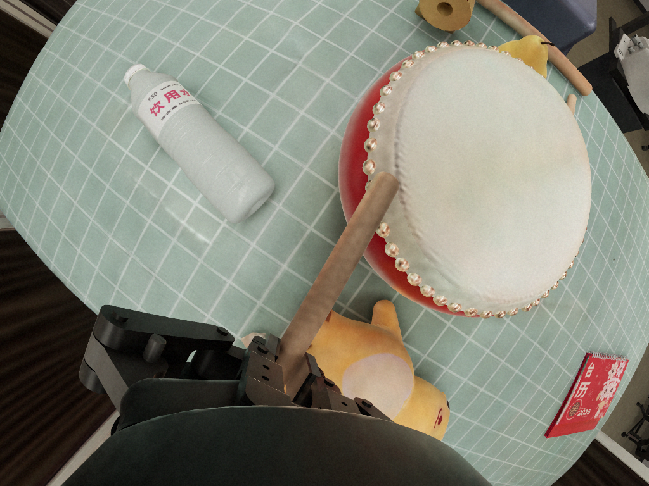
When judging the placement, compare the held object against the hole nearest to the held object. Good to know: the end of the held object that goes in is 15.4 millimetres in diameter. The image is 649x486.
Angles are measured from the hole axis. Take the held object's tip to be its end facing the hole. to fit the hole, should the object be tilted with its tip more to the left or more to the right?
left
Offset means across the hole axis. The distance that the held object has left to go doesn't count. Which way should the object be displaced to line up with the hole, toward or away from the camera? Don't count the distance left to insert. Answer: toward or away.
away
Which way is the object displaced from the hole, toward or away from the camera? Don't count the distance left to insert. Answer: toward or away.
toward
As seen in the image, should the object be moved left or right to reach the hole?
Left
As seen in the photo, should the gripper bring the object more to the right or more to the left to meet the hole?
It should bring it more to the left.
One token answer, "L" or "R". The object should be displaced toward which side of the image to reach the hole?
L
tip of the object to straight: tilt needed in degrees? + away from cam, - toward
+9°
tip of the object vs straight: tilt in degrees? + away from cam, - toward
-9°
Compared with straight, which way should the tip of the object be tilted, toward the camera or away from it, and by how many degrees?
Away from the camera, 9°
